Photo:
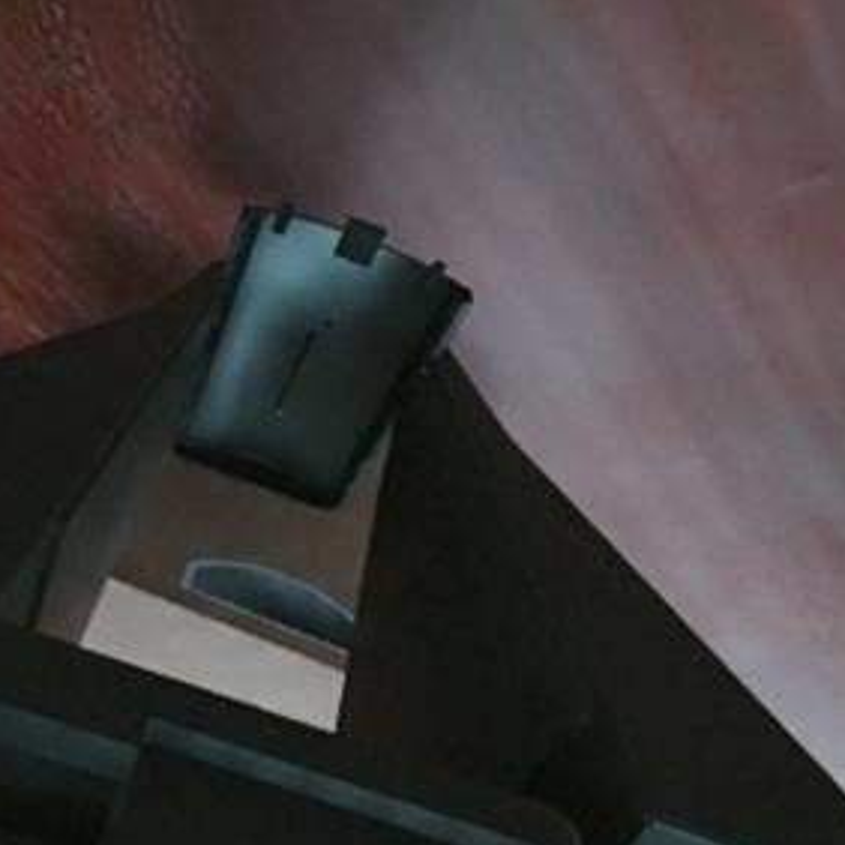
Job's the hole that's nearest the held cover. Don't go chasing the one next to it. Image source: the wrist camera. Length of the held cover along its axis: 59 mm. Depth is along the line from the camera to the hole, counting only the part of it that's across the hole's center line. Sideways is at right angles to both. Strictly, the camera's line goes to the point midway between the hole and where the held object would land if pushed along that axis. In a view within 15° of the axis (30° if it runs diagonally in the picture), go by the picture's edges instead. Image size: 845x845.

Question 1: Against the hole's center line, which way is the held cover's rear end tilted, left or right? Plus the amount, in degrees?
left, 4°
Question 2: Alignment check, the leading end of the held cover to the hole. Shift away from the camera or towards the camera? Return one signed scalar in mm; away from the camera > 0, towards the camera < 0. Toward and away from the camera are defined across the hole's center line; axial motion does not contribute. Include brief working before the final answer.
Leading end at [253, 473], hole at [281, 599]
Gap along the axis ≈ 25.1 mm
Pushed straight in, it lands at [217, 535]
Its miss has a component of 12.9 px away from the camera
Scale that way ≈ 4.03 px/mm
Offset = 12.9 / 4.03 = 3.2 mm
Final answer: -3.2
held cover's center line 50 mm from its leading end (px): [344, 279]
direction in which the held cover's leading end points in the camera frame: [-0.28, 0.73, 0.63]
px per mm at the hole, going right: 4.8
